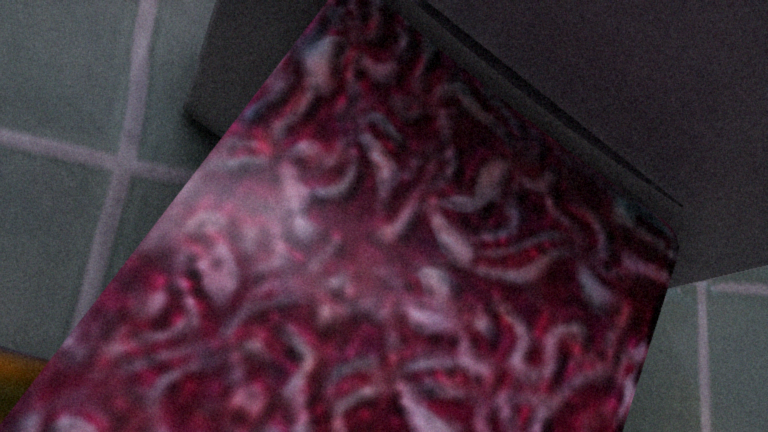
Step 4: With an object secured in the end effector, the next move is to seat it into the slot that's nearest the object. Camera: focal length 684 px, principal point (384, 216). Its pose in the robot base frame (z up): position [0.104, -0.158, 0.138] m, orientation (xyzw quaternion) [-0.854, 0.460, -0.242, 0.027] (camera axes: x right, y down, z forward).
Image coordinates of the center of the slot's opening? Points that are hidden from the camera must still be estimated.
(518, 82)
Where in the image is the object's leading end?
(523, 113)
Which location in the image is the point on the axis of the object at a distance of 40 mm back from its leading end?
(386, 384)
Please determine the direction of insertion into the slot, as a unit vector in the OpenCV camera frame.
[0.46, -0.77, 0.44]
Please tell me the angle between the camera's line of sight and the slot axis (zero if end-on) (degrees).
49°
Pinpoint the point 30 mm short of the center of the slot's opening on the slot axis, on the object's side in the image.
(417, 267)
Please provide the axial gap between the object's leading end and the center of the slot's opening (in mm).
3.0 mm
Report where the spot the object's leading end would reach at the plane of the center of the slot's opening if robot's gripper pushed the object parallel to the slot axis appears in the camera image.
(531, 97)
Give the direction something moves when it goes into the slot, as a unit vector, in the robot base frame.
[1.00, 0.00, 0.00]
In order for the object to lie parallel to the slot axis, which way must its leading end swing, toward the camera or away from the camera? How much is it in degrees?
Toward, 1°
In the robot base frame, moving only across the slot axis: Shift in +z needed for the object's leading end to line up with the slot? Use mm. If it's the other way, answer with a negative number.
0.8
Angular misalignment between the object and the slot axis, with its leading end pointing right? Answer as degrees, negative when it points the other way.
-1
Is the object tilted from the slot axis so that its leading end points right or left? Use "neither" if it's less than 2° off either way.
neither
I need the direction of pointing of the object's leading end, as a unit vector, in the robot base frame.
[1.00, 0.00, -0.02]
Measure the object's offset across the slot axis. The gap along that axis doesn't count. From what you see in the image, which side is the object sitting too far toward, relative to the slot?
The right
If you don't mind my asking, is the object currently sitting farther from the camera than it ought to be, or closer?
farther
